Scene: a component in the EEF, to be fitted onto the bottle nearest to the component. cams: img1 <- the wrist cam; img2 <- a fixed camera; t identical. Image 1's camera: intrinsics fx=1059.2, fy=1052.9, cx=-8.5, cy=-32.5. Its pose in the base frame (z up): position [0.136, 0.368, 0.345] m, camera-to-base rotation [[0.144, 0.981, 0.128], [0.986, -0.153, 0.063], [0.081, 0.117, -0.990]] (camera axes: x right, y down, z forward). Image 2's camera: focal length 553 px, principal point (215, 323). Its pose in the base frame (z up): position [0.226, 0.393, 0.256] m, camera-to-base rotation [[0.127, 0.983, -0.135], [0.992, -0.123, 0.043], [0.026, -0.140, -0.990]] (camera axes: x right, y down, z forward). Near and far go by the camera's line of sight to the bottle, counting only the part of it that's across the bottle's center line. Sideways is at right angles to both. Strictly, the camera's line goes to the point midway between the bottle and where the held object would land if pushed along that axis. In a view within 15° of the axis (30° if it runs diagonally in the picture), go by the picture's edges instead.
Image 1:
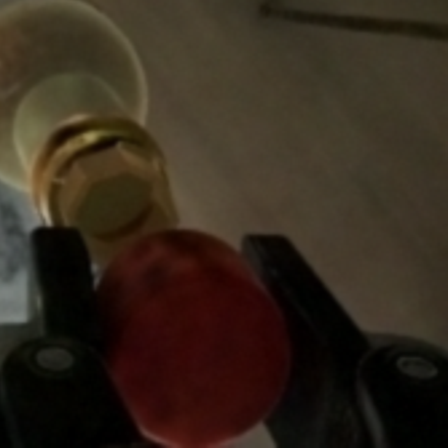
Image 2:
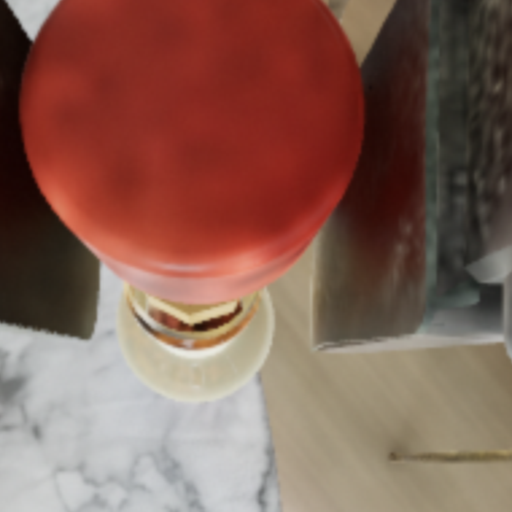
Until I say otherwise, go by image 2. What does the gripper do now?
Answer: Move the component 2 mm up in the image. Then slide it straight on.
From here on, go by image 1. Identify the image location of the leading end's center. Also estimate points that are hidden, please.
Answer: (176, 312)
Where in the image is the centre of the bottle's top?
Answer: (122, 218)
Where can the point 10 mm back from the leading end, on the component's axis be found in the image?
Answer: (194, 348)
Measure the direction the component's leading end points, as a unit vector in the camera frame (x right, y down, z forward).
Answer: [-0.07, -0.14, 0.99]
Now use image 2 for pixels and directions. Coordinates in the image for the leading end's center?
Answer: (198, 172)
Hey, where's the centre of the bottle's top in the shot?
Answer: (194, 251)
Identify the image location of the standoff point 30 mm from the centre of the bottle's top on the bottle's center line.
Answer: (191, 169)
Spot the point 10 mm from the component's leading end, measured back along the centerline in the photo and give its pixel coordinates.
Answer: (196, 120)
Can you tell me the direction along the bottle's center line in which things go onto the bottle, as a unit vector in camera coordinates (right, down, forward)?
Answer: [-0.03, 0.14, 0.99]
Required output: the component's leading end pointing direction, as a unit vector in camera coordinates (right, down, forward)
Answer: [-0.02, 0.12, 0.99]
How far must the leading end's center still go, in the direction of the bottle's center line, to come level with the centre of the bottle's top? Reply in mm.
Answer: 33 mm
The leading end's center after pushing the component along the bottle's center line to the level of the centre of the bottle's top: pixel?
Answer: (199, 261)
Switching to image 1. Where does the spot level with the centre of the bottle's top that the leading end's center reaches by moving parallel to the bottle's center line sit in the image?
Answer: (127, 227)
